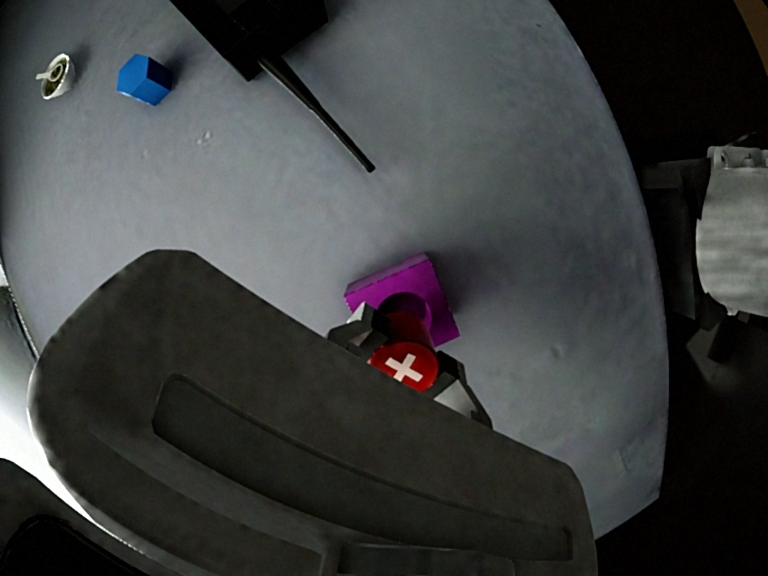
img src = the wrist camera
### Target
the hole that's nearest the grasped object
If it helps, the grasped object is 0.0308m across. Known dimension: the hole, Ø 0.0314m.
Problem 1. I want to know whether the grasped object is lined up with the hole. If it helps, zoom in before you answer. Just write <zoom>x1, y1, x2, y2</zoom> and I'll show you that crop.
<zoom>340, 240, 460, 360</zoom>
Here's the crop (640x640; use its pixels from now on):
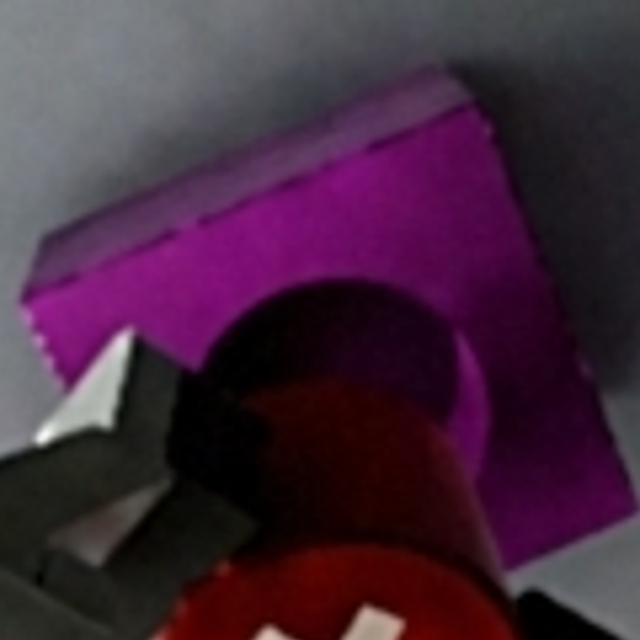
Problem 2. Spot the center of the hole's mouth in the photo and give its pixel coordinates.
x=338, y=426
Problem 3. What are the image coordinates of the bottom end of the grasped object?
x=318, y=522
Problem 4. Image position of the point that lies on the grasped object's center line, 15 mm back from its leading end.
x=330, y=600
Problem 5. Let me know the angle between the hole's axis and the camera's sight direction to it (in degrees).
19
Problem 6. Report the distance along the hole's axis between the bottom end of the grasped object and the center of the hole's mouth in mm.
13.1 mm
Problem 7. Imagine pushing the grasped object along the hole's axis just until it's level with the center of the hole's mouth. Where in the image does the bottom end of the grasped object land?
x=308, y=476
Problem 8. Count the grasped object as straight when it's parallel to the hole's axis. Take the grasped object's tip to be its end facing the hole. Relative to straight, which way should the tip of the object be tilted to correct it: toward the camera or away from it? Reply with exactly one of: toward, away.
away
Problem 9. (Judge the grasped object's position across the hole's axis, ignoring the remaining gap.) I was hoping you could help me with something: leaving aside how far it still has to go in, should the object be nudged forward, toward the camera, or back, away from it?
forward
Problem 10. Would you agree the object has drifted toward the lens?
No
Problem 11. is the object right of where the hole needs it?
no
